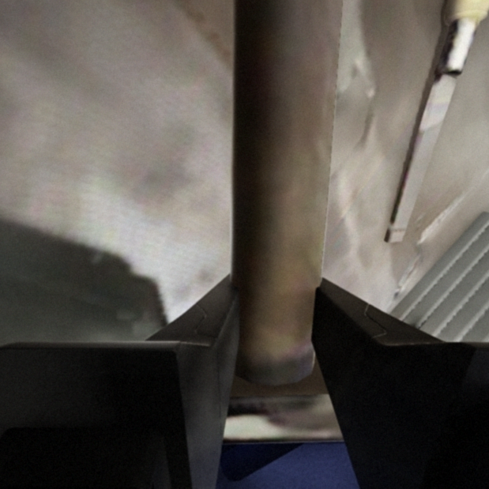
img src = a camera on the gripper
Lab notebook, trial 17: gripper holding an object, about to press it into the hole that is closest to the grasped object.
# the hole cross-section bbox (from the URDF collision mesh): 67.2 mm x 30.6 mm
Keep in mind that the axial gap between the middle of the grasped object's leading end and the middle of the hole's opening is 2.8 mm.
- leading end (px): (284, 413)
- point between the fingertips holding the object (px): (266, 282)
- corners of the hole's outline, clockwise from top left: (204, 411), (322, 359), (367, 407), (227, 487)
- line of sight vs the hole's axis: 36.9 degrees
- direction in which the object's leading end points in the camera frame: [0.01, 0.95, 0.32]
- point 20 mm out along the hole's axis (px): (286, 375)
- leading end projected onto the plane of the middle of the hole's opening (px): (284, 418)
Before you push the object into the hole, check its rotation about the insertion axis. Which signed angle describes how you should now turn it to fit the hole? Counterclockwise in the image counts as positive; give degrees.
+23.4°
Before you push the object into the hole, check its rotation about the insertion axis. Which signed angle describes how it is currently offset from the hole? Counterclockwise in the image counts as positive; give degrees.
-23.4°
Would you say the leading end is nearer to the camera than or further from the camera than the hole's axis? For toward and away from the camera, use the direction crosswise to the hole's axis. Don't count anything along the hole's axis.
nearer
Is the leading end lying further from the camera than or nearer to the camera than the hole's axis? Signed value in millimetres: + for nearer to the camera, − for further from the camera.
4.2
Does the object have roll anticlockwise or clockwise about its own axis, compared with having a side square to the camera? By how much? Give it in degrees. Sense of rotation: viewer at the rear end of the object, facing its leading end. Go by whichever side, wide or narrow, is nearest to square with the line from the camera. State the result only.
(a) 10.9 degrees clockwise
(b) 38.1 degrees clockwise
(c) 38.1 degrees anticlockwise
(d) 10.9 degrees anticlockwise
d
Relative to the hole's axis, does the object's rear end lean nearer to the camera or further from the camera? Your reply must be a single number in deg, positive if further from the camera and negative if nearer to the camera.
0.8
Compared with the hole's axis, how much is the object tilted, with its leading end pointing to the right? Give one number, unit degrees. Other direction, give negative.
-1.2
